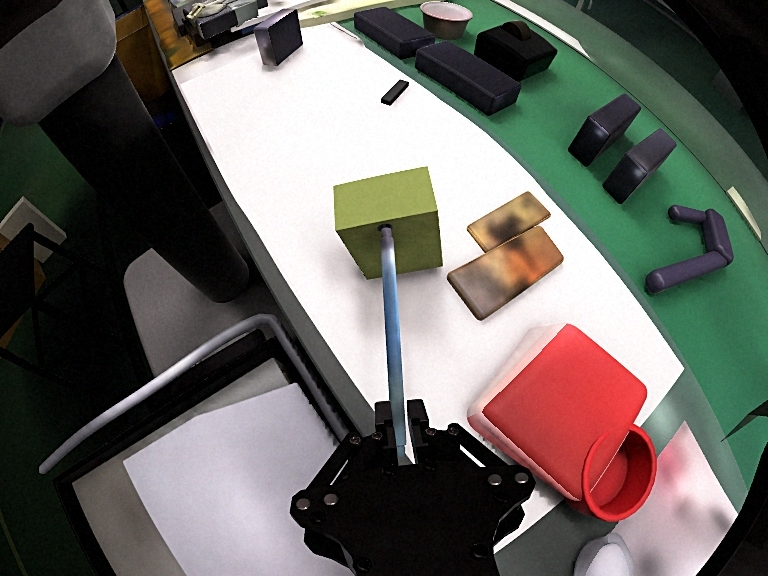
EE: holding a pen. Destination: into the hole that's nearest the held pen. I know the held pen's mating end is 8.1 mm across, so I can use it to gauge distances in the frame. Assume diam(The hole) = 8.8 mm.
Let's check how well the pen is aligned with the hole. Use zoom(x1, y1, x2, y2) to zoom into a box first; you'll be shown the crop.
zoom(350, 190, 450, 290)
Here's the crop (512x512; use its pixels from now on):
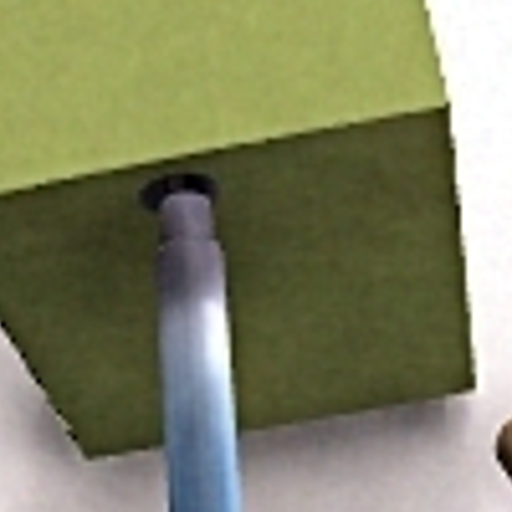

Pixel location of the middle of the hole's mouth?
(179, 194)

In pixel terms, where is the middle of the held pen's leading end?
(185, 202)

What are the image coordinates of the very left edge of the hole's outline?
(143, 199)

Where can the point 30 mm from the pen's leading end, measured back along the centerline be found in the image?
(200, 440)

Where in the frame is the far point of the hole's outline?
(181, 213)

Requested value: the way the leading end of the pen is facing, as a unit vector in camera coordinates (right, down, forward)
[-0.05, -0.96, 0.28]

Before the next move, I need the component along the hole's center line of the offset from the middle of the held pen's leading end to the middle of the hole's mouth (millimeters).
2.9 mm

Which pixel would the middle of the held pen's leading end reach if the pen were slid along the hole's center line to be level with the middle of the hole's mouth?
(182, 182)

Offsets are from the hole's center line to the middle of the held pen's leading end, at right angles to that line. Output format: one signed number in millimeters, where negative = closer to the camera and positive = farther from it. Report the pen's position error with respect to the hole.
-2.7
